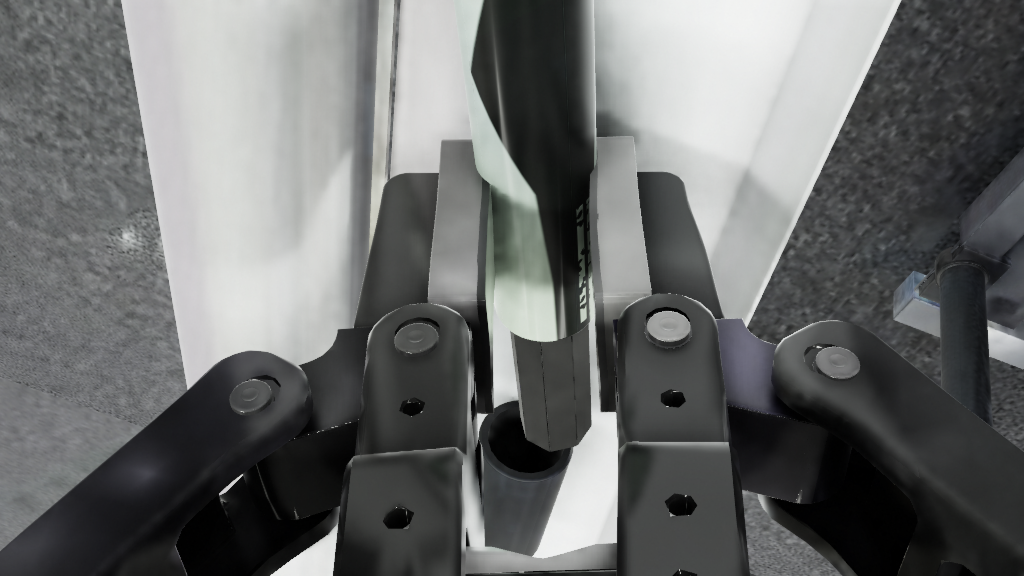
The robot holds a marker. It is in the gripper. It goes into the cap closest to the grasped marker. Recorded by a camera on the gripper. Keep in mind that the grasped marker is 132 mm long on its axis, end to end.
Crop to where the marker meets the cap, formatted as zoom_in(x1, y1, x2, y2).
zoom_in(430, 230, 710, 510)
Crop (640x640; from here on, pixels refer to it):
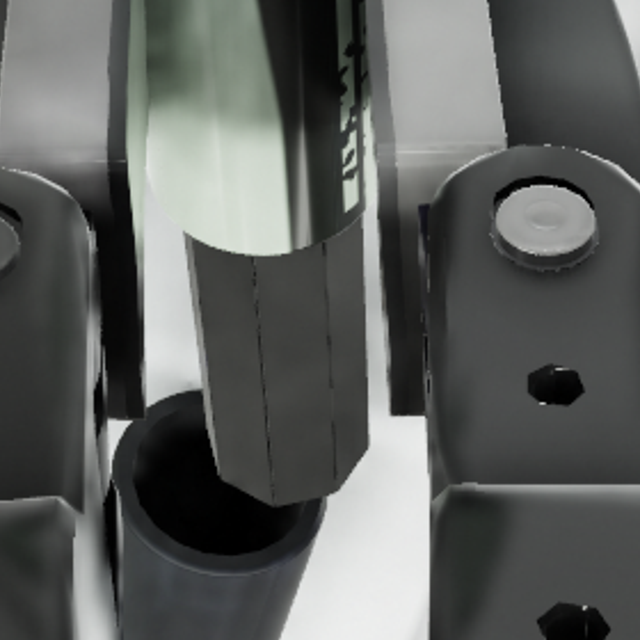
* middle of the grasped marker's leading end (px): (287, 436)
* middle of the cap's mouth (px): (221, 477)
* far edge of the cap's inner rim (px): (241, 407)
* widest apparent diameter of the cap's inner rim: 178 px
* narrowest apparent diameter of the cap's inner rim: 149 px
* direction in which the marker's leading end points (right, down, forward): [0.07, 0.64, 0.77]
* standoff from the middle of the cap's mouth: 6.5 mm
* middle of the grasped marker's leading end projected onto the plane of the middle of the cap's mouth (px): (275, 477)
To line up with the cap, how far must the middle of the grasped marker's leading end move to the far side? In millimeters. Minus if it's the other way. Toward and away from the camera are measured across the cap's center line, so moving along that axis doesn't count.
-1.5
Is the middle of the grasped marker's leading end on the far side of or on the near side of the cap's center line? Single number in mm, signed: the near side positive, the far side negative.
-1.5
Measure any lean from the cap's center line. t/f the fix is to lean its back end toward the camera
false
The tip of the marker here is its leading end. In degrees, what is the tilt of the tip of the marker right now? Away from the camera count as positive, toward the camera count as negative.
+3.2°
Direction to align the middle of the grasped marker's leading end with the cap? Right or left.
left
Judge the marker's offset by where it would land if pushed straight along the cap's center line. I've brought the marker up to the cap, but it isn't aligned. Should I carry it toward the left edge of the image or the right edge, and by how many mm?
The left edge, 4.5 mm
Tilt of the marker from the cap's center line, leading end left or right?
right
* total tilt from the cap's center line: 11.7°
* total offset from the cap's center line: 4.8 mm
